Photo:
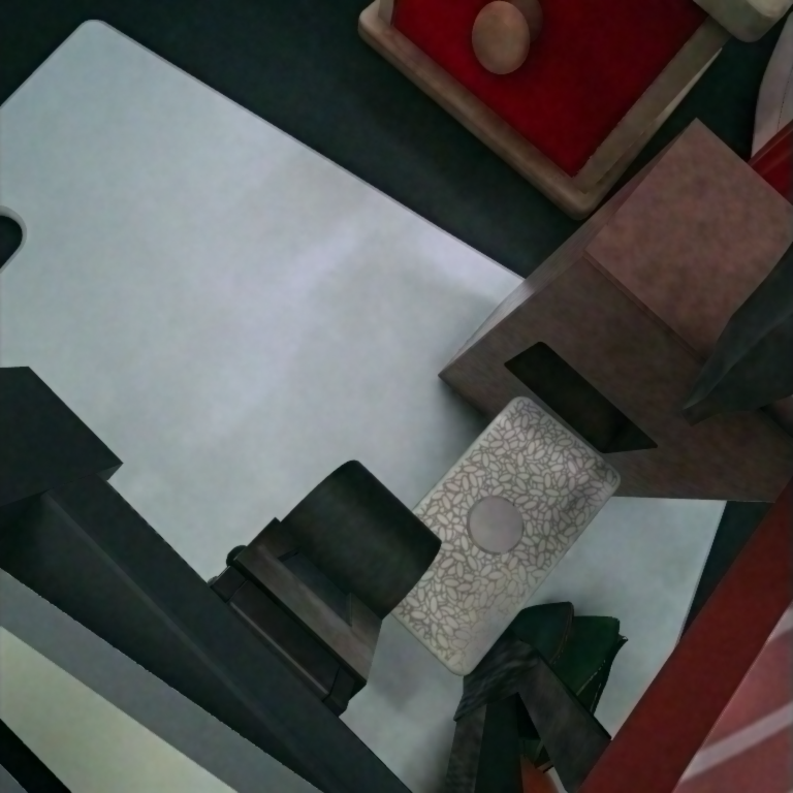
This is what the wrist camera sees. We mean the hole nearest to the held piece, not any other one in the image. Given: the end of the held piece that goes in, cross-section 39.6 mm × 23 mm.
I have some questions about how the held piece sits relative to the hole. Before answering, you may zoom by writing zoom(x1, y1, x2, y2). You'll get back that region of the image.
zoom(260, 323, 730, 793)
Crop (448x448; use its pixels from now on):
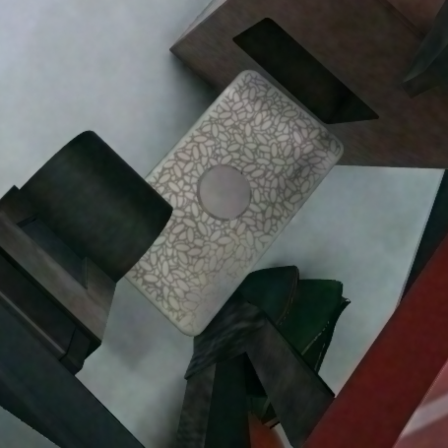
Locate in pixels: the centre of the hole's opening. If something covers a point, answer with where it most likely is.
(299, 75)
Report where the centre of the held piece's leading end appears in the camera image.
(285, 111)
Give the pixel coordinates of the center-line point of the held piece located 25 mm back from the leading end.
(239, 168)
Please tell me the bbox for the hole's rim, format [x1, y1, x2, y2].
[230, 15, 381, 124]
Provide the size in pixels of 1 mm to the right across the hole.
3.3
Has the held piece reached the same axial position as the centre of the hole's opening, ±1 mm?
no
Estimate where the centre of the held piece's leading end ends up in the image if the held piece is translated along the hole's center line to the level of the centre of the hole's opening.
(300, 91)
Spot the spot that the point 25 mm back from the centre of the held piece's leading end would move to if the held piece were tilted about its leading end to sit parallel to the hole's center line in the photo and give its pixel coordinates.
(241, 170)
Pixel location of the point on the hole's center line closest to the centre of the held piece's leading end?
(284, 95)
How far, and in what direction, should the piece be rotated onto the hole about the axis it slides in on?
11 degrees clockwise
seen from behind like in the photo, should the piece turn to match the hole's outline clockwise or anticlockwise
clockwise
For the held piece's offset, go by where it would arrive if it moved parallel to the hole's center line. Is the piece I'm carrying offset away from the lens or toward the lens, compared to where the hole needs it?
It's offset away from the lens.
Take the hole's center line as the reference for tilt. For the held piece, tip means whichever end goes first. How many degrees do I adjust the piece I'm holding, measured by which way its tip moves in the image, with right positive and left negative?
-2°
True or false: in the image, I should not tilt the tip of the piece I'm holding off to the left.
False
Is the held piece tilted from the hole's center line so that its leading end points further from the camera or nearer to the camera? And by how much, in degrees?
1° nearer
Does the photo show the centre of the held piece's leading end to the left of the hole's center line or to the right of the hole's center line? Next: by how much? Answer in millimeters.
3.3 mm right
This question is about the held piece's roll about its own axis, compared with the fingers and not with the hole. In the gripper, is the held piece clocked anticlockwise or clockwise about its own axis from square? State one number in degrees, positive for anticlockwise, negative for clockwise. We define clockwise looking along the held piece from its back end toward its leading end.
11
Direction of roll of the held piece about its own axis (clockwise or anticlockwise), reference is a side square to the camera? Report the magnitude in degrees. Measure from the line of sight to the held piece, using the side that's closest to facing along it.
8° clockwise
